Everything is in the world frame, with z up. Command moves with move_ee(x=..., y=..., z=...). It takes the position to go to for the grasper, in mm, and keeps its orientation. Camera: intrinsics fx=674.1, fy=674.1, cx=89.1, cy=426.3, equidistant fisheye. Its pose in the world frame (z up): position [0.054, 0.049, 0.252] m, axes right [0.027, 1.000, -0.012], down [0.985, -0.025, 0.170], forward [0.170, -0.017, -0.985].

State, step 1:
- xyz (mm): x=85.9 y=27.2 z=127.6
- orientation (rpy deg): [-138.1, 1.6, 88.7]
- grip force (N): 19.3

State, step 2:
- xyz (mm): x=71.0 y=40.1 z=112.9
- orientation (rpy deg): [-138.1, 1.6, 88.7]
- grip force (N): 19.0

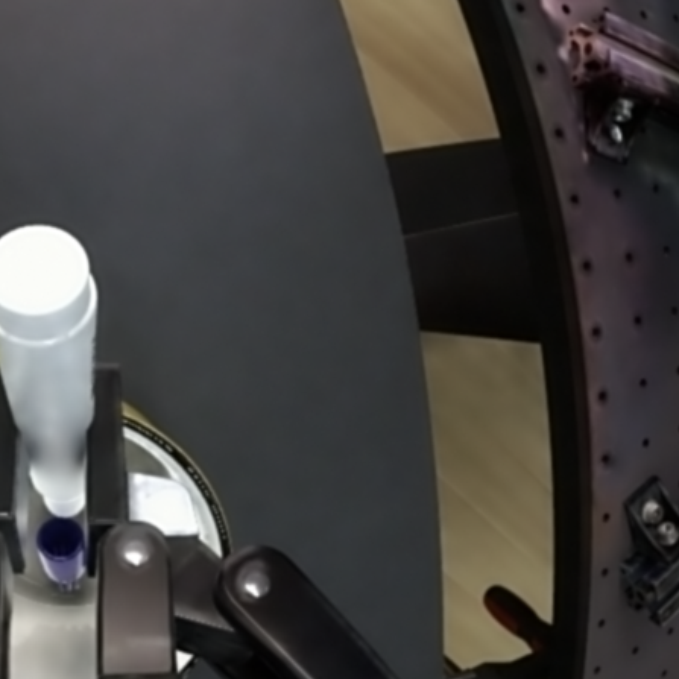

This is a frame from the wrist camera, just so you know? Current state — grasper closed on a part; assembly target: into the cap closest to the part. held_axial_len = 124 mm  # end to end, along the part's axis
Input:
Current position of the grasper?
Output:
x=71.0 y=40.1 z=112.9
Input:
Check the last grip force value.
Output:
19.0 N
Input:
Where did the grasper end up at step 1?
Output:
x=85.9 y=27.2 z=127.6
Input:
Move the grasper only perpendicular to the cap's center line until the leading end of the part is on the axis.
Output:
move_ee(x=72.7, y=36.9, z=114.3)
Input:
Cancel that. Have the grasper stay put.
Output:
move_ee(x=71.0, y=40.1, z=112.9)
